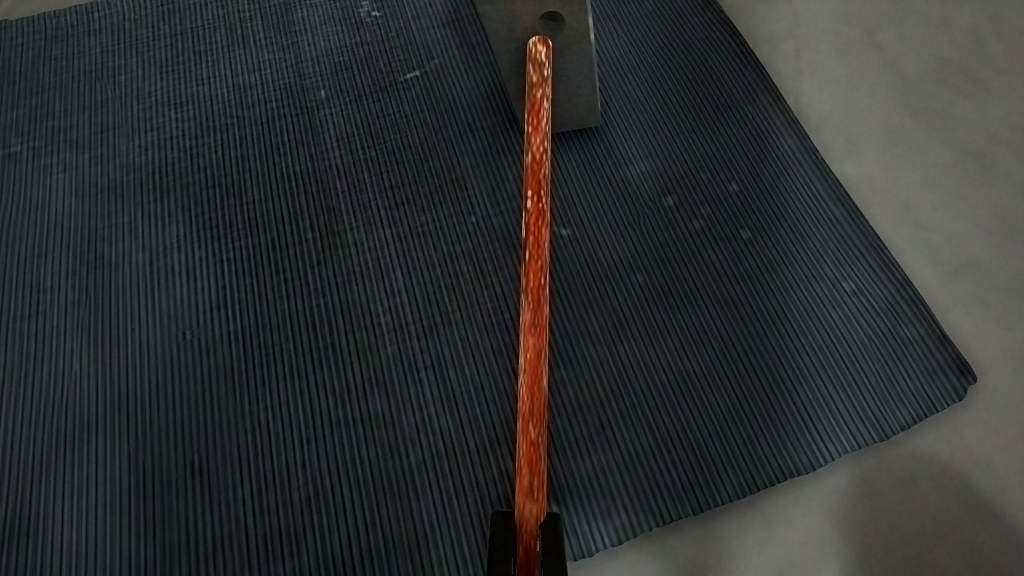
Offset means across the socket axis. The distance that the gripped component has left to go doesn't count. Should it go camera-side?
Yes.
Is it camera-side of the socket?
No.
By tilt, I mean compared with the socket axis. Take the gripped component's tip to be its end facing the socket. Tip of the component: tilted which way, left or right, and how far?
1.5° to the right
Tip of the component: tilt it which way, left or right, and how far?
1.5° to the left
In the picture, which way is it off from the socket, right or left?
left
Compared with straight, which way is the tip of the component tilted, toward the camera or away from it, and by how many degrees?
Toward the camera, 7.9°
